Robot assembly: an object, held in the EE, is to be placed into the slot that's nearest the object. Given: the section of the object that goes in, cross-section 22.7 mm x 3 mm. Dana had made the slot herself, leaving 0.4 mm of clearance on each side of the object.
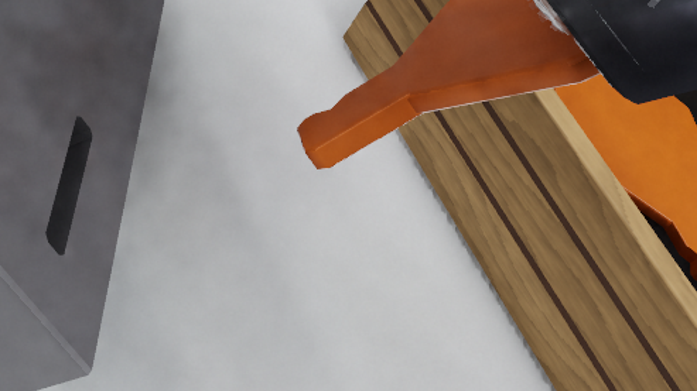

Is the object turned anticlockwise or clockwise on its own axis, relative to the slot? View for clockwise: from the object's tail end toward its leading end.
Clockwise
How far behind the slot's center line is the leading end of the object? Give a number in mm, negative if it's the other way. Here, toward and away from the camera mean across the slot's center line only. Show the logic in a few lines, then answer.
Leading end at [306, 149], slot at [70, 181]
Gap along the axis ≈ 29.1 mm
Pushed straight in, it lands at [89, 229]
Its miss has a component of 0.6 px away from the viewer
Scale that way ≈ 3.89 px/mm
Offset = 0.6 / 3.89 = 0.2 mm
So: +0.2
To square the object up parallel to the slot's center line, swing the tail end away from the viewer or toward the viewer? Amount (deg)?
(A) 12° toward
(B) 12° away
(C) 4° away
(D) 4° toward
A
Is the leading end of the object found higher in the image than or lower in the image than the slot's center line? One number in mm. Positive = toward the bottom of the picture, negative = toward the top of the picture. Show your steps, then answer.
Leading end at [306, 149], slot at [70, 181]
Gap along the axis ≈ 29.1 mm
Pushed straight in, it lands at [89, 229]
Its miss has a component of 51.0 px toward the bottom of the picture
Scale that way ≈ 8.21 px/mm
Offset = 51.0 / 8.21 = 6.2 mm
So: +6.2
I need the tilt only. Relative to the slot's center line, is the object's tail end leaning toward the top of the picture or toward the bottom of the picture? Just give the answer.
Up
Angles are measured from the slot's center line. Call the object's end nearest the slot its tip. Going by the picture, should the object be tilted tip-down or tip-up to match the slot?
tip-up
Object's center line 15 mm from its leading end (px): [427, 76]
